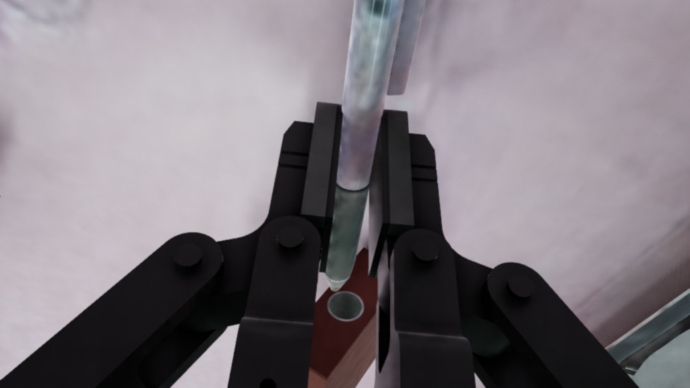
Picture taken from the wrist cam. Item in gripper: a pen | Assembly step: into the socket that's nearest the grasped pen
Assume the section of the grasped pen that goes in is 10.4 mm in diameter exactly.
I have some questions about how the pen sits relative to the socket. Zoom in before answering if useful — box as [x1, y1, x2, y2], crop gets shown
[260, 190, 430, 360]
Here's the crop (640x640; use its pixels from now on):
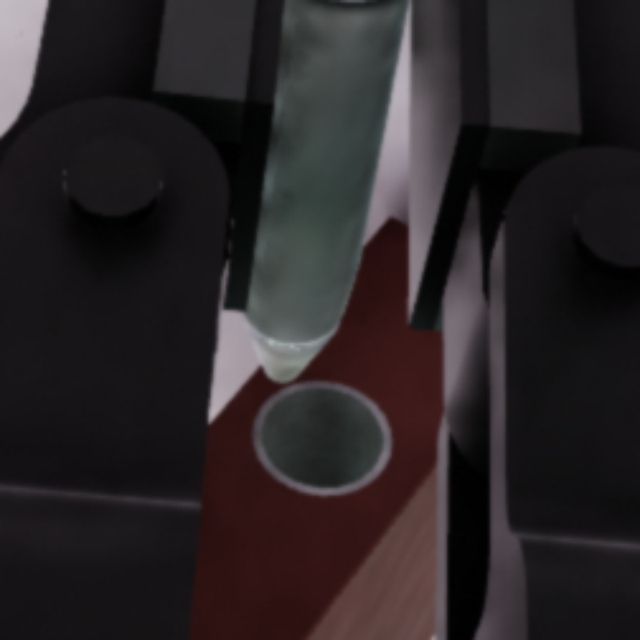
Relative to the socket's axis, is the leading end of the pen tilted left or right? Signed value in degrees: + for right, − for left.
-1
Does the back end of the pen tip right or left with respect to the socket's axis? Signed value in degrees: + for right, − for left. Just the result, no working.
1
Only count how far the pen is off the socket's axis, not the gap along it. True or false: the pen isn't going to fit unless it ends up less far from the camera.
True
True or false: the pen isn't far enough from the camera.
False
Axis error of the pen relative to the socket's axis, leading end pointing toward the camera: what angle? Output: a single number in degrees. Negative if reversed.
-4
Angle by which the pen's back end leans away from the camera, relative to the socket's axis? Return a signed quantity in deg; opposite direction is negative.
-4
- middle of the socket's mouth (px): (322, 436)
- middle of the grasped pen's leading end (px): (281, 370)
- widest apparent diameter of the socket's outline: 122 px
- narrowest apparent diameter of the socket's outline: 99 px
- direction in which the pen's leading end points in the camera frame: [-0.10, 0.69, 0.72]
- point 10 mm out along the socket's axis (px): (332, 367)
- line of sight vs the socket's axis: 37°
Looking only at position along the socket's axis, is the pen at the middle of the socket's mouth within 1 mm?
no
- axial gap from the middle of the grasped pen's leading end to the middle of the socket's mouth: 3 mm
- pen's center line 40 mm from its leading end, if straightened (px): (320, 47)
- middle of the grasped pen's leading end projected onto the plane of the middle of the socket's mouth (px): (278, 393)
